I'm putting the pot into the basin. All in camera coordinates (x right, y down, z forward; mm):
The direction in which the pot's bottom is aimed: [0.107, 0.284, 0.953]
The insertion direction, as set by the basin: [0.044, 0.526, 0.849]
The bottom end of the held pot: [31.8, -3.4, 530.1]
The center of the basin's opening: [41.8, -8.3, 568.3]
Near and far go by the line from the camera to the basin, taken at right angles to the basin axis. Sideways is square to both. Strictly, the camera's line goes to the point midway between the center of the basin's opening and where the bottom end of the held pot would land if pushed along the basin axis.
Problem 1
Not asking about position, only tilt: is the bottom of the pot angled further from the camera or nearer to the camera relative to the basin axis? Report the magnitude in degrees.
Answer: 15.3° further
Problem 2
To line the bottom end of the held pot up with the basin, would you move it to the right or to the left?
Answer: right
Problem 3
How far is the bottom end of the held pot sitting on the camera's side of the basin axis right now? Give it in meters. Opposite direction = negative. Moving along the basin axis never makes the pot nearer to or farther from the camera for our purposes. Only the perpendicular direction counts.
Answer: 0.0248
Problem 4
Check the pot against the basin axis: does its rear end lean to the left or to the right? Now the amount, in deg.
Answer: 2.9° left
